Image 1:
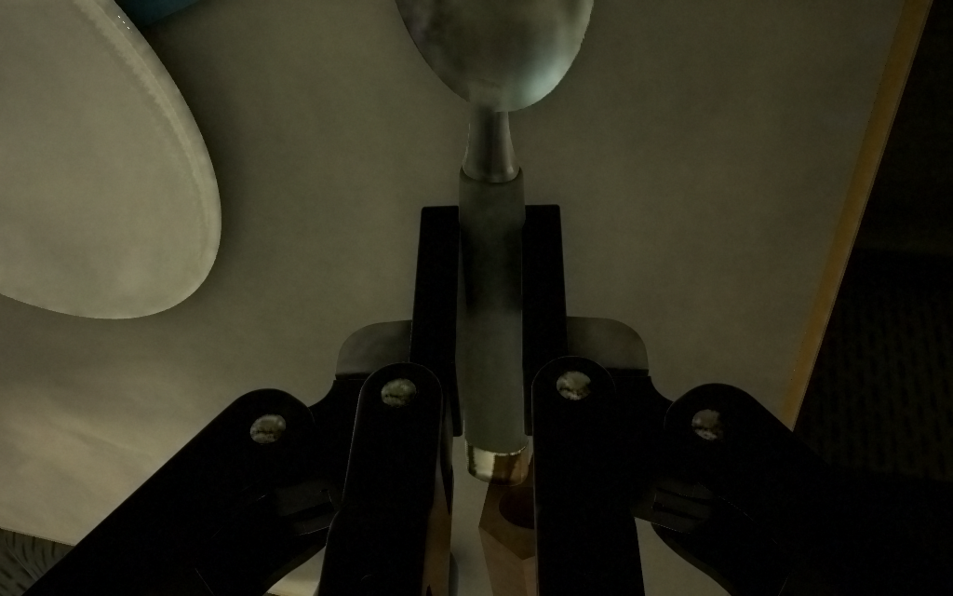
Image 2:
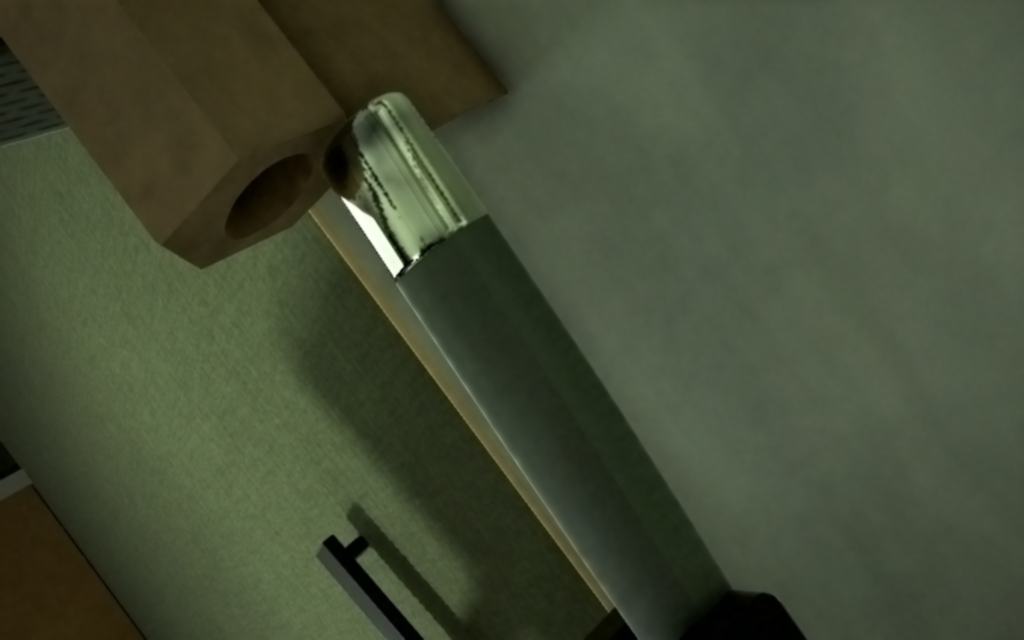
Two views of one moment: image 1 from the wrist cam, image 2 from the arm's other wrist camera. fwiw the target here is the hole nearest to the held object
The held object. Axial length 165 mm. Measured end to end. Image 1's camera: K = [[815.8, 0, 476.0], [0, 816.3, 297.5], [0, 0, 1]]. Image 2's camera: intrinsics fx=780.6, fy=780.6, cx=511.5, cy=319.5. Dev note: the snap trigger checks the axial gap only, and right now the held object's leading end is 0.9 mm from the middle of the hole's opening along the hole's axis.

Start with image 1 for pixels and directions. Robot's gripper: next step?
Swing the held object's rear end 4° to the left and 3° away from the viewer, pivoting on its leading end. Shift the held object 7.6 mm to the right and 11.5 mm toward the viewer. Then slide it straight in.
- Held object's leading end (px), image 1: [496, 470]
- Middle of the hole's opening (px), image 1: [532, 507]
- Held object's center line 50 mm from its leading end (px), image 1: [494, 349]
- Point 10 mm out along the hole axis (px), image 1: [530, 486]
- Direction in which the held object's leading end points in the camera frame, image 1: [0.03, 0.67, 0.74]
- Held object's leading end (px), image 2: [357, 127]
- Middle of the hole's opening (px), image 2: [269, 198]
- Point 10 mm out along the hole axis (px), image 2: [320, 264]
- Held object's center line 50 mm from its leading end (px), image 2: [599, 489]
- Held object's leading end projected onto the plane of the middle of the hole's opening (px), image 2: [352, 121]
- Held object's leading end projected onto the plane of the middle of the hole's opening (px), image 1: [497, 472]
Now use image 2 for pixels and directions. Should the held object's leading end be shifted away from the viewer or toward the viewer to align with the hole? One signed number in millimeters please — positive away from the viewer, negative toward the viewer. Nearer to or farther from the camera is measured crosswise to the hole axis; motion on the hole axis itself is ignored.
4.2
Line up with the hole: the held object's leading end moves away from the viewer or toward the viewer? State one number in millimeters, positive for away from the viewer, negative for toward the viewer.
4.2
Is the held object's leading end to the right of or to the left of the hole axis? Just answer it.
Right
